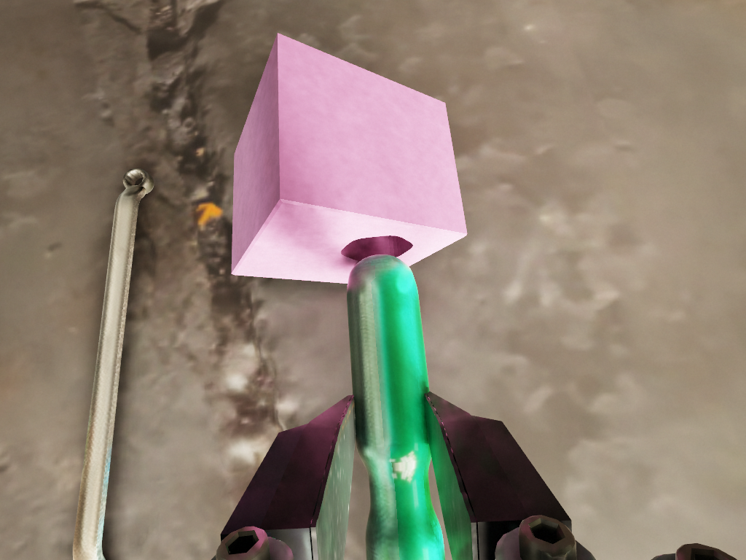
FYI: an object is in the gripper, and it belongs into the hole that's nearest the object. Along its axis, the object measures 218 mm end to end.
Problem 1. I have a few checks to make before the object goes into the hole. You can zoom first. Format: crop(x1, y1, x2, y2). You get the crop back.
crop(250, 180, 540, 470)
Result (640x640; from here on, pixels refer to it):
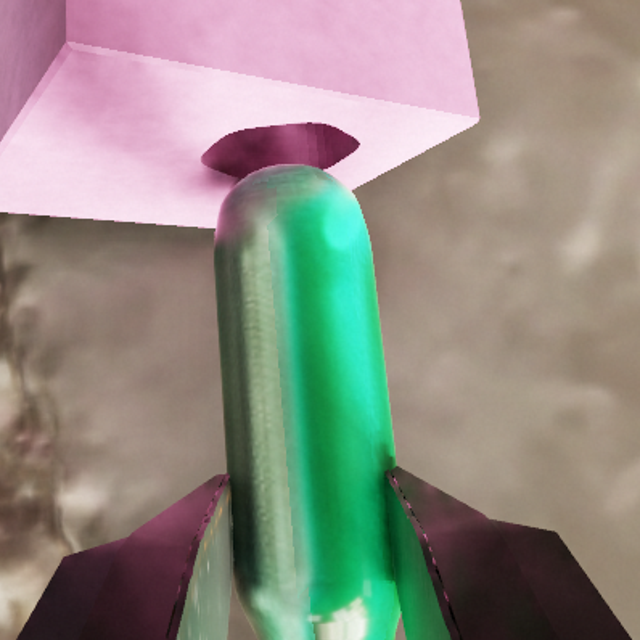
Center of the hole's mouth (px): (280, 153)
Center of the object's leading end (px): (283, 169)
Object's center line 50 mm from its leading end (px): (316, 551)
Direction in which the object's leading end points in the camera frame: [-0.08, -0.96, 0.27]
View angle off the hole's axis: 69°
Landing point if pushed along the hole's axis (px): (282, 158)
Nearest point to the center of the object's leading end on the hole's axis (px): (281, 164)
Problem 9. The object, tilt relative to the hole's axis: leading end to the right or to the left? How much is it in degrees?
0°
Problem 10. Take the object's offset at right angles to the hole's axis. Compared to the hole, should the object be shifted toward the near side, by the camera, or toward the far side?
Toward the near side, 2.1 mm.
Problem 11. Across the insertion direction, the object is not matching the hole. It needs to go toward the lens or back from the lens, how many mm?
Toward the lens, 2.1 mm.
